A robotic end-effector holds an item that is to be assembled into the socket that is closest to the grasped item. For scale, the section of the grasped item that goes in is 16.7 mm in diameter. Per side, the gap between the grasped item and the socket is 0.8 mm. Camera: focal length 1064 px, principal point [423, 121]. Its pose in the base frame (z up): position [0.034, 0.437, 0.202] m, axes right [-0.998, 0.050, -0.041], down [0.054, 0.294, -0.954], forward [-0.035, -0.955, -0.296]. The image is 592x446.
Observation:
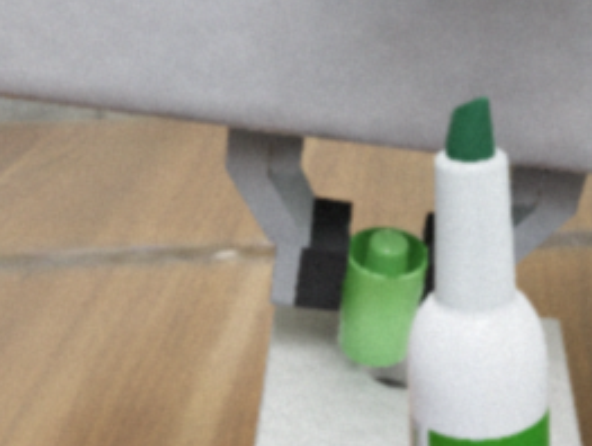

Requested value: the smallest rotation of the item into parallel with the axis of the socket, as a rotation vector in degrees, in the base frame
[-2, -3, 0]

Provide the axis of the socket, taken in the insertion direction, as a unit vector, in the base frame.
[0.21, -0.27, -0.94]

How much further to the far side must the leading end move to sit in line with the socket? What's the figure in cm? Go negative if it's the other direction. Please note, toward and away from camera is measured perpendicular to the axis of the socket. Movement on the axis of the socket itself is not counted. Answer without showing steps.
0.1

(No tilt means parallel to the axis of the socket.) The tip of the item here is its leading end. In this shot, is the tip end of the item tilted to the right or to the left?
It's tilted to the right.

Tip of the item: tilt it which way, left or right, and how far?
3° to the left

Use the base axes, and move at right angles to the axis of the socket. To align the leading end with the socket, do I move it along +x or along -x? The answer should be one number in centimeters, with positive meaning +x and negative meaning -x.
-0.6
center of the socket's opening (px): [398, 356]
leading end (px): [374, 341]
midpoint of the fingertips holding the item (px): [376, 302]
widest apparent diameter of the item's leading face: 73 px
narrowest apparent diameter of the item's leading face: 50 px
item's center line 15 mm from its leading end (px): [382, 287]

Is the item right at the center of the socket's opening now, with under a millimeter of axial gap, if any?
no
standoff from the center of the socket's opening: 0.4 cm
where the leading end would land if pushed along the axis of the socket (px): [371, 354]
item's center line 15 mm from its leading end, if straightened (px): [386, 289]
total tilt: 4 deg
